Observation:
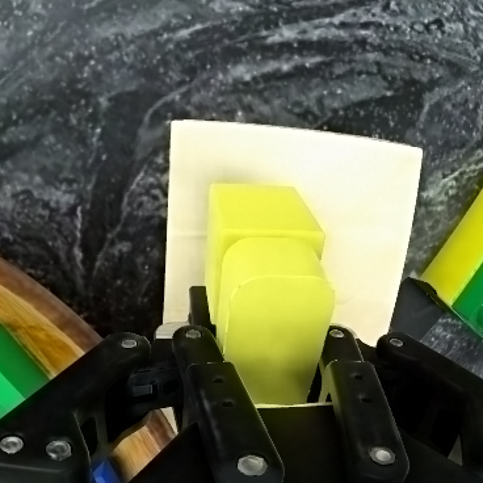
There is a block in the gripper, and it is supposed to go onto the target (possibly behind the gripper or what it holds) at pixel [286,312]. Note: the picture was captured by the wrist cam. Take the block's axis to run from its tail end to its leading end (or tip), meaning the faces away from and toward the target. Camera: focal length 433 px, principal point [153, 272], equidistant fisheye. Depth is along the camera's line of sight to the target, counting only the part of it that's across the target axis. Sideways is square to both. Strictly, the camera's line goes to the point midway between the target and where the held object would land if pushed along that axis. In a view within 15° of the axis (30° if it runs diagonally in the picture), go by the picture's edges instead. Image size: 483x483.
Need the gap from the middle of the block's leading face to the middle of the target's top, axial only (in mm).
10.4 mm
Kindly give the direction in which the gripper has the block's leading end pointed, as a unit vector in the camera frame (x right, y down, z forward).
[0.05, -0.52, 0.85]
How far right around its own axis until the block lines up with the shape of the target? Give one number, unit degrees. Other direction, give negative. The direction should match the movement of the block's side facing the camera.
2
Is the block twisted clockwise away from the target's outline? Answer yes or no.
No
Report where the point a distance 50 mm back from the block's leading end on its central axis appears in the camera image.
[259, 384]
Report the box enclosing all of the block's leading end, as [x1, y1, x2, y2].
[197, 182, 296, 377]
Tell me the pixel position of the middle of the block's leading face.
[241, 295]
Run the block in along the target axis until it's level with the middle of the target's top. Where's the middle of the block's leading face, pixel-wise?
[238, 285]
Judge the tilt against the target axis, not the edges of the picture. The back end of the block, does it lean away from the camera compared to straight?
Yes
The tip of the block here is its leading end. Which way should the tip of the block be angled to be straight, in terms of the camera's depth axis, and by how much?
Away from the camera, 9°
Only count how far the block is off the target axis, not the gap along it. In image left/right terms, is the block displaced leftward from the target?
Yes
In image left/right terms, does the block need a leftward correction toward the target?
No
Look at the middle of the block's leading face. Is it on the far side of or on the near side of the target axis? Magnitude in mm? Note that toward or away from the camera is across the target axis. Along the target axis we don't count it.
Near side, 22.6 mm
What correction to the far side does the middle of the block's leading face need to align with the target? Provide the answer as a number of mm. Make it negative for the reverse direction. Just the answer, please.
22.6
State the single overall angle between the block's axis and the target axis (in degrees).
11°
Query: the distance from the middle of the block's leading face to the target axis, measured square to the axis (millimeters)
26.8 mm
